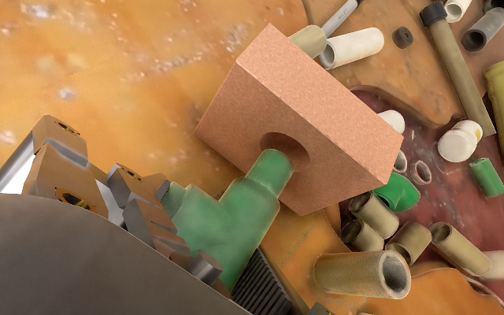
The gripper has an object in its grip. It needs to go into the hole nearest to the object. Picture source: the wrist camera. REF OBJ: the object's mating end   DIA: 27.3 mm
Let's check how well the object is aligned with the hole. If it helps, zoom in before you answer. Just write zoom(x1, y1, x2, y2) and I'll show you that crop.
zoom(170, 90, 370, 290)
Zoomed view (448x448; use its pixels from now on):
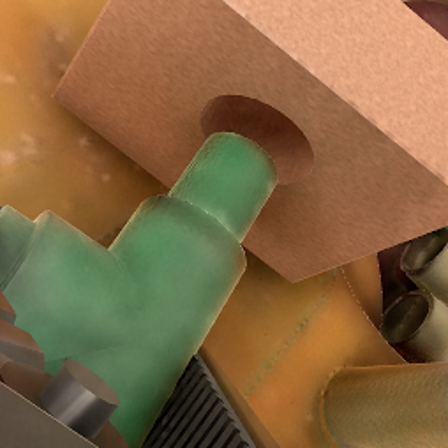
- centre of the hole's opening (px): [255, 141]
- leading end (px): [242, 160]
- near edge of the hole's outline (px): [275, 108]
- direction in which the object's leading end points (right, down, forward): [0.49, -0.70, 0.51]
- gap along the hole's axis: 3.1 mm
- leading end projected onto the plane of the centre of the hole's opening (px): [247, 151]
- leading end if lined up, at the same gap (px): [249, 150]
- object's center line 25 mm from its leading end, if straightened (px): [192, 240]
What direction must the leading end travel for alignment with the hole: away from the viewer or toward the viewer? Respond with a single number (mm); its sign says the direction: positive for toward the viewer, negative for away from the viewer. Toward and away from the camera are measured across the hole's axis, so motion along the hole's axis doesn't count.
5.2
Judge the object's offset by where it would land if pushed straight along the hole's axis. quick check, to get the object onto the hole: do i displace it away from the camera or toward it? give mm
toward the camera, 5.2 mm
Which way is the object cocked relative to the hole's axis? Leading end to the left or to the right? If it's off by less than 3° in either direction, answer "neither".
neither
